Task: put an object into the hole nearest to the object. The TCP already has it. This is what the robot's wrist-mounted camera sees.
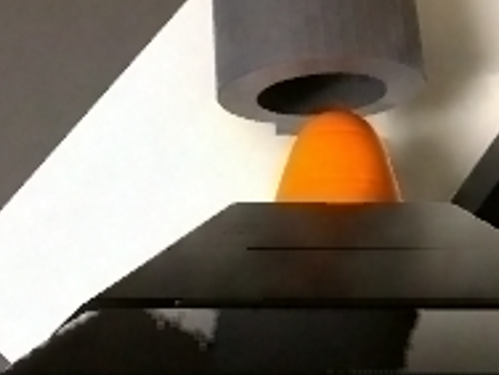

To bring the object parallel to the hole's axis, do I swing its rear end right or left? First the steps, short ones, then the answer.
Leading end at (338, 112)
10 mm back along its center line: (338, 152)
If it were straight, that would be at (342, 152)
The difference has a component of 4.4 px left
At about 4.17 px/mm, that's 4.4 / 4.17 = 1.1 mm
Its rear end leans asin(1.1 / 10) = 6° that way, so its leading end points right
So: Right
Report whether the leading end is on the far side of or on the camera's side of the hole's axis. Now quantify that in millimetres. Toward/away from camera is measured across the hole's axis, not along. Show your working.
Leading end at (338, 112), hole at (322, 96)
Gap along the axis ≈ 4.9 mm
Pushed straight in, it lands at (336, 93)
Its miss has a component of 2.2 px towards the camera
Scale that way ≈ 1.26 px/mm
Offset = 2.2 / 1.26 = 1.7 mm
So: Camera's side, 1.7 mm
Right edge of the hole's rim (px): (388, 90)
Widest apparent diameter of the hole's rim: 132 px
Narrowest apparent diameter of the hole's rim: 41 px
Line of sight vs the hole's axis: 72°
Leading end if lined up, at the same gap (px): (324, 115)
